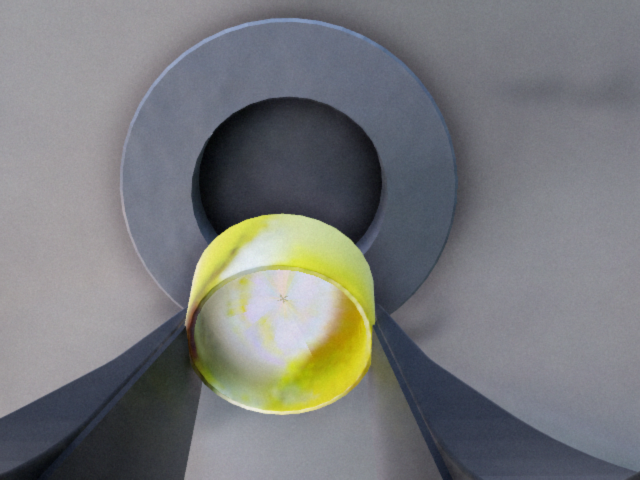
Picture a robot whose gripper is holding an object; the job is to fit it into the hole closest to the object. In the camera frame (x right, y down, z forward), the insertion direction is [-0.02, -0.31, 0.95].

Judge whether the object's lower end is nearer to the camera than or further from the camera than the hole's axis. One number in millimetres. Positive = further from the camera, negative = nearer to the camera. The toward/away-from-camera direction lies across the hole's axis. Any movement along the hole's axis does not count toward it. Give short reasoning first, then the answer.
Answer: Leading end at (283, 291), hole at (289, 196)
Gap along the axis ≈ 5.2 mm
Pushed straight in, it lands at (284, 282)
Its miss has a component of 86.2 px further from the camera
Scale that way ≈ 4.36 px/mm
Offset = 86.2 / 4.36 = 19.8 mm
Answer: 19.8
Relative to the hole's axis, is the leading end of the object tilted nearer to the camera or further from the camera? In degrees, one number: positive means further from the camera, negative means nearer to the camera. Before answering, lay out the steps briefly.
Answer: If it were straight, the object would be seen about 23° from end-on
It's seen about 34° from end-on
Its rear end leans 34 - 23 = 11° further from the camera, so its leading end points nearer to the camera
Answer: -11
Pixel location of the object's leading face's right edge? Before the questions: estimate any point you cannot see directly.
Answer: (373, 297)
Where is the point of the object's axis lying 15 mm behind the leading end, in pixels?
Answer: (281, 334)
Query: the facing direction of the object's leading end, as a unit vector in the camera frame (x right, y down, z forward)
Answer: [-0.01, -0.49, 0.87]
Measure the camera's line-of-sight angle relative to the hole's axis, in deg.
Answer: 14°
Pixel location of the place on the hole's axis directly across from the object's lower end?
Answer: (289, 202)
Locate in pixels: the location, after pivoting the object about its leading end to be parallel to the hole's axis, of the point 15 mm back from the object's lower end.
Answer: (281, 321)
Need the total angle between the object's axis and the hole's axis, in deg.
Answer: 11°
